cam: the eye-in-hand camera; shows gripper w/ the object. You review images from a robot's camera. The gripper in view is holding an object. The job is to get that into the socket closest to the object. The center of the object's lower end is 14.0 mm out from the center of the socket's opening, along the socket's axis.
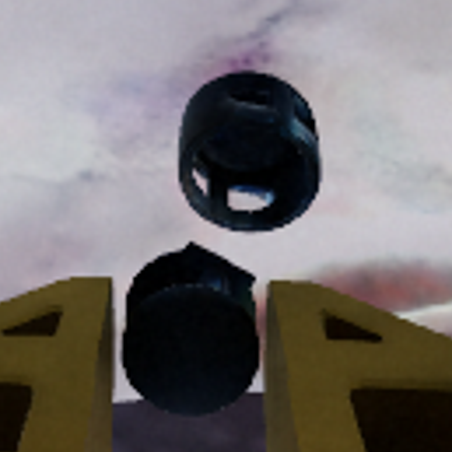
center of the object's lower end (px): (190, 307)
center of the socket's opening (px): (249, 179)
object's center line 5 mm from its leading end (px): (190, 339)
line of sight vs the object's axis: 33 degrees
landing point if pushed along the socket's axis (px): (194, 212)
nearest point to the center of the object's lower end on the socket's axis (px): (252, 272)

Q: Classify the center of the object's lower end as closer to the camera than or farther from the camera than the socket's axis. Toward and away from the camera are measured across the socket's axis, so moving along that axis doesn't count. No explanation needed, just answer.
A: farther

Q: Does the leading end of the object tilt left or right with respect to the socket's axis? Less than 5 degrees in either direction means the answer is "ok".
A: ok

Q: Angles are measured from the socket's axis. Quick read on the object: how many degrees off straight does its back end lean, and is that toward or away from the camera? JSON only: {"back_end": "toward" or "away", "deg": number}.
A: {"back_end": "toward", "deg": 13}
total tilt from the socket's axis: 13 degrees
